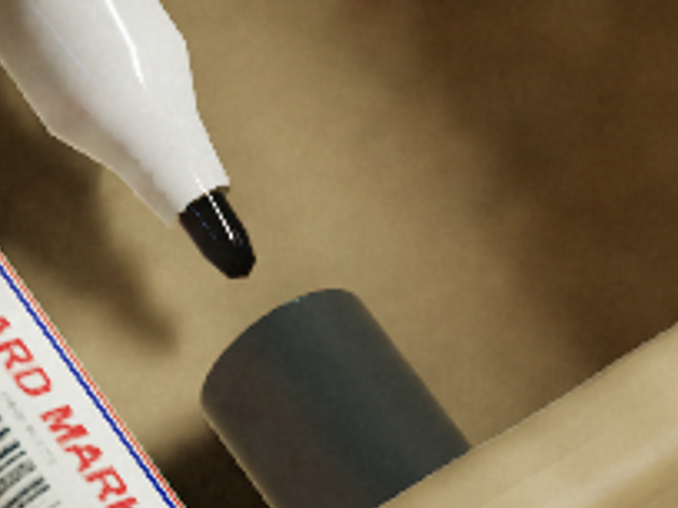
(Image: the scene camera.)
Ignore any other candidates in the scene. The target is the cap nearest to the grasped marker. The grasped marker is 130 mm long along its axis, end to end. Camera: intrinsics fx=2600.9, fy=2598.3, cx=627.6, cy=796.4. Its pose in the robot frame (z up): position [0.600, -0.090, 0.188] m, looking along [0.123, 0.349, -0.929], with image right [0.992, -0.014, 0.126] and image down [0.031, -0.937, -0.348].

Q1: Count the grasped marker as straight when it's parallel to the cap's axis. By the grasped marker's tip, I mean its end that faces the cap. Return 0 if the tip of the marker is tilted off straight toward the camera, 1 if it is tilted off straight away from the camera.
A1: 1
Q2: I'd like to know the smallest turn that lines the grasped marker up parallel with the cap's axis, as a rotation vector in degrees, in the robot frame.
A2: [-12, -8, -2]
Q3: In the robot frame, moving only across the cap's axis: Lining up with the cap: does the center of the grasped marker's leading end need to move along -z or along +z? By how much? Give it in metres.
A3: -z, 0.0012 m
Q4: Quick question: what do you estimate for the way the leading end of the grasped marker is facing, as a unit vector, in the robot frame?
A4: [0.59, -0.76, -0.26]
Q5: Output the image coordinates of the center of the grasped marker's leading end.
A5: (248, 277)
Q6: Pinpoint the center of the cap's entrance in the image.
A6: (280, 356)
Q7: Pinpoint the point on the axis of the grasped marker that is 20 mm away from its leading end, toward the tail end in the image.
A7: (99, 61)
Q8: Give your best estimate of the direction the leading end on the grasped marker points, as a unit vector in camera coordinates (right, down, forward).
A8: [0.57, 0.82, 0.04]
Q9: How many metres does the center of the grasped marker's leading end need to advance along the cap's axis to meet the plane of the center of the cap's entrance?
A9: 0.0066 m
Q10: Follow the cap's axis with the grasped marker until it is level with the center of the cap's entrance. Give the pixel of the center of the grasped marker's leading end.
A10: (295, 340)
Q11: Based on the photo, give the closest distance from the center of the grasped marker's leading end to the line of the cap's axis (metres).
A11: 0.0018 m
